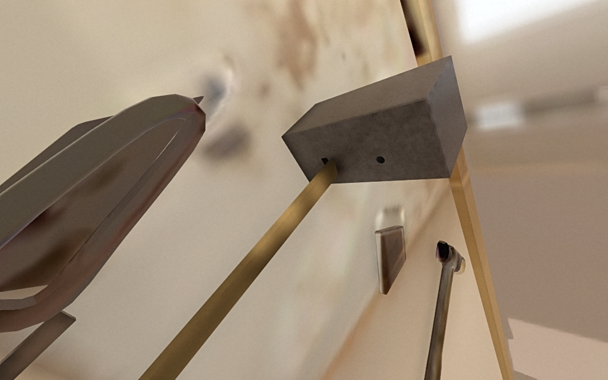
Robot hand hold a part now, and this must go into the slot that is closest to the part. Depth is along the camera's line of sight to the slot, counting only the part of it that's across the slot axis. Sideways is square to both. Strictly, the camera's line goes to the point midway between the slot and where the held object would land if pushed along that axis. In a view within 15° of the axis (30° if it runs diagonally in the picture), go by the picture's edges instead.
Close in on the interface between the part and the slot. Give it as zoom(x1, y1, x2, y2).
zoom(270, 120, 370, 220)
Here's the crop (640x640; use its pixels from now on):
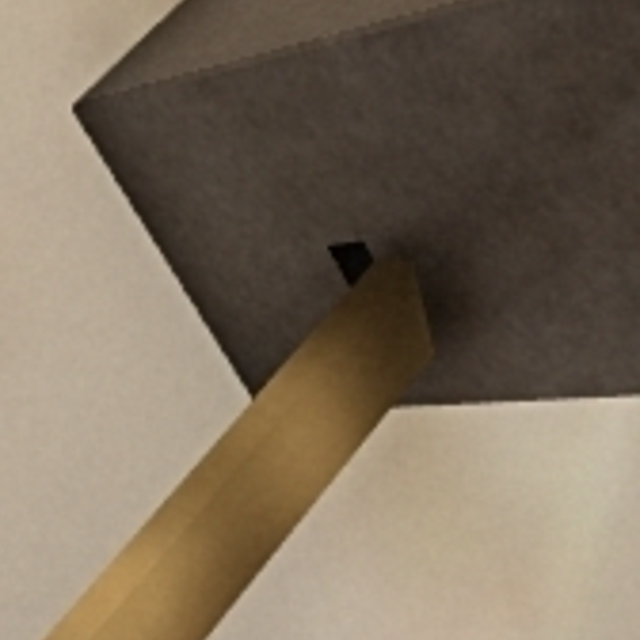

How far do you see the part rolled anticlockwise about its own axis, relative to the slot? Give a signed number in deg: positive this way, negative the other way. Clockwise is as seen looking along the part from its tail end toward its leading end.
-16

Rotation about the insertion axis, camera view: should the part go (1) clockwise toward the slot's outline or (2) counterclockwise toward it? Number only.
2

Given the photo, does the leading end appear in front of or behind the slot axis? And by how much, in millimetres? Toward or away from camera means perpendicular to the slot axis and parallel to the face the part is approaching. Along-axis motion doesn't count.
In front, 1.8 mm

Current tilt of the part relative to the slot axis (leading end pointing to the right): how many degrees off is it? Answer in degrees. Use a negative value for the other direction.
2

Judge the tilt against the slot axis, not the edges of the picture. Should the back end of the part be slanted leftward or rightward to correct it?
It should be slanted rightward.

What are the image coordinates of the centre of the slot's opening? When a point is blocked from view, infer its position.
(372, 293)

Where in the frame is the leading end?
(407, 305)

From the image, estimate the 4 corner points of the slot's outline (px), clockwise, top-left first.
(326, 245), (363, 240), (417, 339), (381, 343)

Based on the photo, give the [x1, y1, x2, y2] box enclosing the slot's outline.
[326, 240, 417, 343]

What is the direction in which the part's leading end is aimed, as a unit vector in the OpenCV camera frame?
[0.56, -0.64, 0.53]

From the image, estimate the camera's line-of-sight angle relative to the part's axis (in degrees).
50 deg

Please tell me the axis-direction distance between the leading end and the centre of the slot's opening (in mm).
0.4 mm

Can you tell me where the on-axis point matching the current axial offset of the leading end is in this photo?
(370, 296)

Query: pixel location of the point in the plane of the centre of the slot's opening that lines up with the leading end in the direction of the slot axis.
(409, 302)

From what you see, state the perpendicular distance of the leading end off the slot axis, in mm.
3.3 mm
